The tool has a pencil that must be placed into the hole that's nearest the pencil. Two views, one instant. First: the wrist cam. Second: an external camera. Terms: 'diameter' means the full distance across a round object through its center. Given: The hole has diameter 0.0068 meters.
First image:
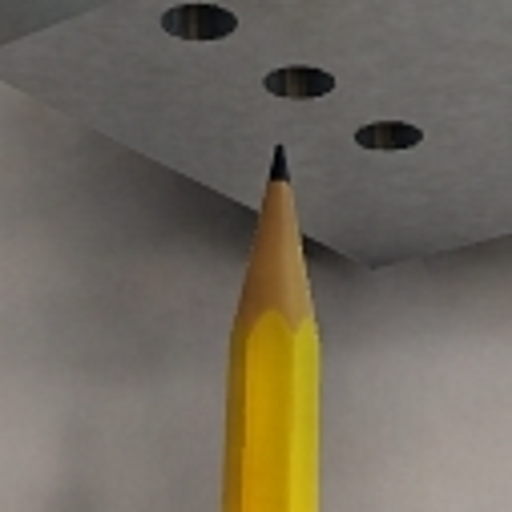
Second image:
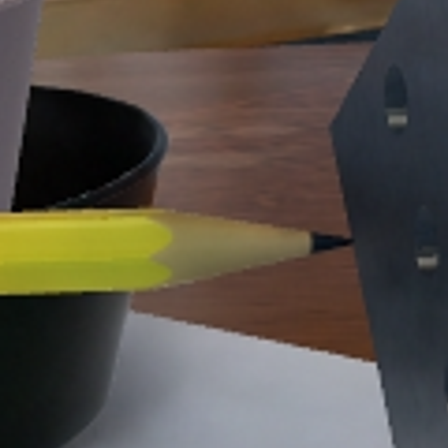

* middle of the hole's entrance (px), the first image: [299, 82]
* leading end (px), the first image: [279, 143]
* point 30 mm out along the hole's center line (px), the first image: [298, 396]
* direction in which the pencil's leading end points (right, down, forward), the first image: [0.03, -0.85, 0.53]
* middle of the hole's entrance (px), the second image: [426, 242]
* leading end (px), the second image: [354, 241]
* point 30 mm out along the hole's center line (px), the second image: [108, 274]
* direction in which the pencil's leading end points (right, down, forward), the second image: [0.99, -0.04, 0.11]
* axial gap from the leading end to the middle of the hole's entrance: 6.3 mm
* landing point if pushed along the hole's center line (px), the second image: [419, 234]
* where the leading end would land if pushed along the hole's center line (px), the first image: [280, 81]
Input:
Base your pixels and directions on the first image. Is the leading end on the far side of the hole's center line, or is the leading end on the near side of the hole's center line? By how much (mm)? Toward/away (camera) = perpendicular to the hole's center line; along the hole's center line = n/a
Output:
near side, 0.2 mm
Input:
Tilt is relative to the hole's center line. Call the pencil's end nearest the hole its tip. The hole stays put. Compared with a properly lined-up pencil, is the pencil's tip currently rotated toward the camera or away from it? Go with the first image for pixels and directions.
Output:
The tip is rotated 4° away from the camera.
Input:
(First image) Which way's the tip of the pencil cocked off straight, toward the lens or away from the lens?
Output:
Away
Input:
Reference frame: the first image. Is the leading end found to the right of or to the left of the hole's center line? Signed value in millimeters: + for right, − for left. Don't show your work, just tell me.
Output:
-1.8
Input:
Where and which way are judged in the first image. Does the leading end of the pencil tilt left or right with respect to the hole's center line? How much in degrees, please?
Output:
right, 1°
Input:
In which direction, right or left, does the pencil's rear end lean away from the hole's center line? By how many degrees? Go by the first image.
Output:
left, 1°
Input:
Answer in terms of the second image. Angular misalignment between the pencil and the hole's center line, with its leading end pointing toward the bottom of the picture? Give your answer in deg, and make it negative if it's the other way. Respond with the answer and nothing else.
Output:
4
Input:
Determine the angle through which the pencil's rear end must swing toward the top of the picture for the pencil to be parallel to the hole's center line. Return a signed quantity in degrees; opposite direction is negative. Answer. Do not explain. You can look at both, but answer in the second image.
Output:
-4
